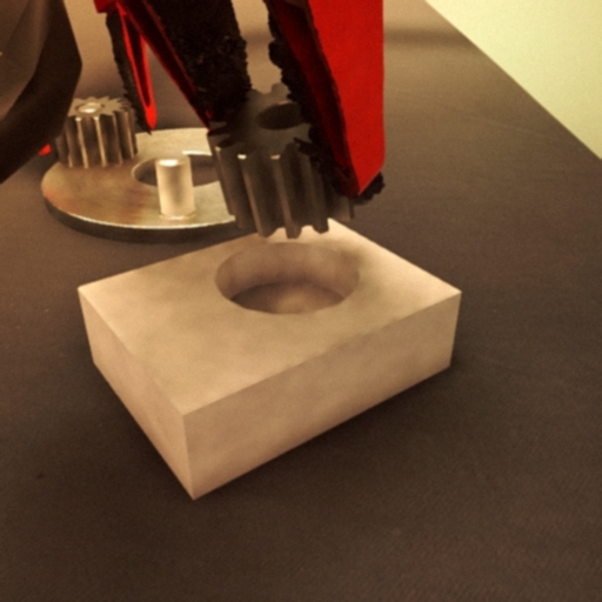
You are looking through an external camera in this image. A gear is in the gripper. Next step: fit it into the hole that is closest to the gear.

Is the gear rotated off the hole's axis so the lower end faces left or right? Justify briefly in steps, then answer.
Lower end at [299, 195]
20 mm back along its center line: [287, 132]
If it were straight, that would be at [299, 126]
The difference has a component of 12.1 px left
At about 3.71 px/mm, that's 12.1 / 3.71 = 3.3 mm
Its top leans asin(3.3 / 20) = 9° that way, so its lower end points right
So: right

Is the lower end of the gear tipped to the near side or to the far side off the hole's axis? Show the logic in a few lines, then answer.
If it were straight, the gear would be seen about 67° from end-on
It's seen about 57° from end-on
Its top leans 67 - 57 = 10° to the near side, so its lower end points to the far side
So: far side

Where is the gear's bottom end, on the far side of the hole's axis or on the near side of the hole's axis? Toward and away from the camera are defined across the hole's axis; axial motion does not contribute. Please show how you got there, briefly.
Lower end at [299, 195], hole at [287, 274]
Gap along the axis ≈ 23.9 mm
Pushed straight in, it lands at [299, 267]
Its miss has a component of 7.4 px to the far side
Scale that way ≈ 1.61 px/mm
Offset = 7.4 / 1.61 = 4.6 mm
So: far side

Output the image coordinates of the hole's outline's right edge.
[359, 274]

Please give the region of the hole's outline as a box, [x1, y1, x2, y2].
[215, 242, 359, 314]

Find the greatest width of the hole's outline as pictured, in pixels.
144

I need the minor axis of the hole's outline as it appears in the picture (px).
72

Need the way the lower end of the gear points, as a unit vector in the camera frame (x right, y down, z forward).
[0.16, 0.73, 0.67]

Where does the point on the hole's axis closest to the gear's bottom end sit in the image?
[286, 201]

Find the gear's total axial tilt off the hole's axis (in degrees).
14
